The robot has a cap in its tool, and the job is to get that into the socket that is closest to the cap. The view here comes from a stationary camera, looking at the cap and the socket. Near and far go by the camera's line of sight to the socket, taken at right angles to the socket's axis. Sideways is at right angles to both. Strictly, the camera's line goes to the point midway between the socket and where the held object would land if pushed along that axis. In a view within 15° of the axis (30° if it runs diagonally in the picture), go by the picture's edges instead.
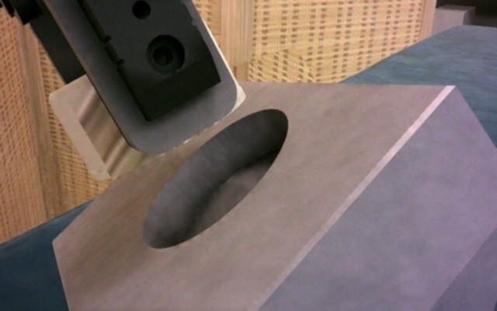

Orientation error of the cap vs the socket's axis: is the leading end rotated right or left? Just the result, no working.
left
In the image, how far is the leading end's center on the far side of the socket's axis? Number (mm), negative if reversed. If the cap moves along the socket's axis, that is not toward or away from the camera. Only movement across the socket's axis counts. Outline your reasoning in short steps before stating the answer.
Leading end at (169, 134), socket at (212, 174)
Gap along the axis ≈ 12.1 mm
Pushed straight in, it lands at (204, 171)
Its miss has a component of 7.7 px farther from the camera
Scale that way ≈ 1.5 px/mm
Offset = 7.7 / 1.5 = 5.1 mm
=> 5.1
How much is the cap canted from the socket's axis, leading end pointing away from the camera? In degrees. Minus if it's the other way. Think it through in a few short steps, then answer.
Leading end at (169, 134)
10 mm back along its center line: (147, 95)
If it were straight, that would be at (139, 102)
The difference has a component of 0.8 px farther from the camera
At about 0.81 px/mm, that's 0.8 / 0.81 = 1.0 mm
Its tail end leans asin(1.0 / 10) = 6° that way, so its leading end points closer to the camera
=> -6
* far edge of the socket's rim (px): (192, 153)
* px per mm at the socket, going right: 4.4
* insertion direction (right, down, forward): [0.62, 0.69, 0.37]
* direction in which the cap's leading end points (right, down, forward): [0.45, 0.86, 0.24]
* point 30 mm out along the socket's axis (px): (118, 74)
